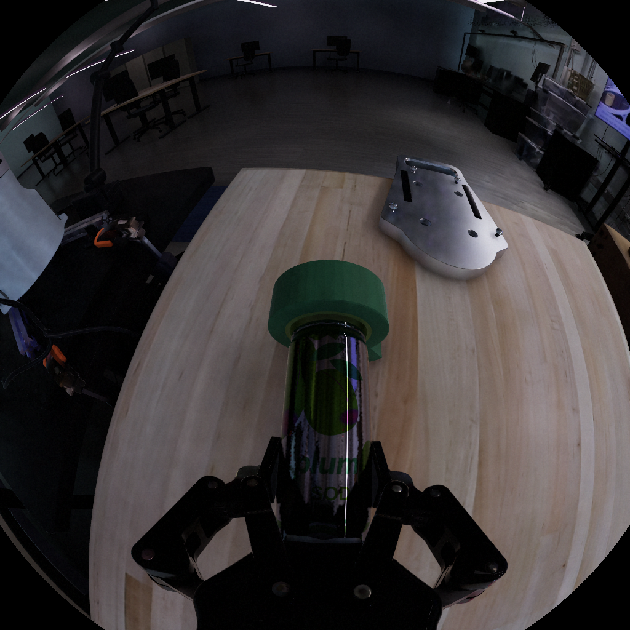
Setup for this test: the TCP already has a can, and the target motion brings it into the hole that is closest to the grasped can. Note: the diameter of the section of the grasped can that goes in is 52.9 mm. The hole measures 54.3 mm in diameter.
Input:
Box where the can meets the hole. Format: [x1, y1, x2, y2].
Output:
[210, 310, 510, 610]
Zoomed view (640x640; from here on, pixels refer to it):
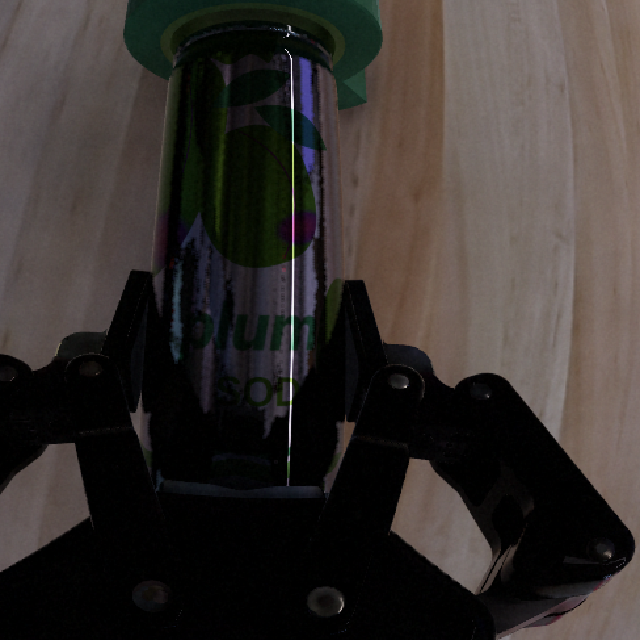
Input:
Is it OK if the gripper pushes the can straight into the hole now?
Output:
Not yet. Swing the can's back end 5 deg away from the viewer, pivoting on its leading end. Then push it straight in.
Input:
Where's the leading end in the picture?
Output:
(252, 63)
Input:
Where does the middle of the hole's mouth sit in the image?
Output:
(252, 50)
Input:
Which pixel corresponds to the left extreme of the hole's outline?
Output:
(170, 48)
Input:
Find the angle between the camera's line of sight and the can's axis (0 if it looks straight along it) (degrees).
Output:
60 deg
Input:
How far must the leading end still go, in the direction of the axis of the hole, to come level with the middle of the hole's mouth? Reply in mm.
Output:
4.8 mm
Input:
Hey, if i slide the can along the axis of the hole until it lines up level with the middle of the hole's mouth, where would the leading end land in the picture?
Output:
(253, 50)
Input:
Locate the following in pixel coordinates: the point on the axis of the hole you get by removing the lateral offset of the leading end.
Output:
(252, 63)
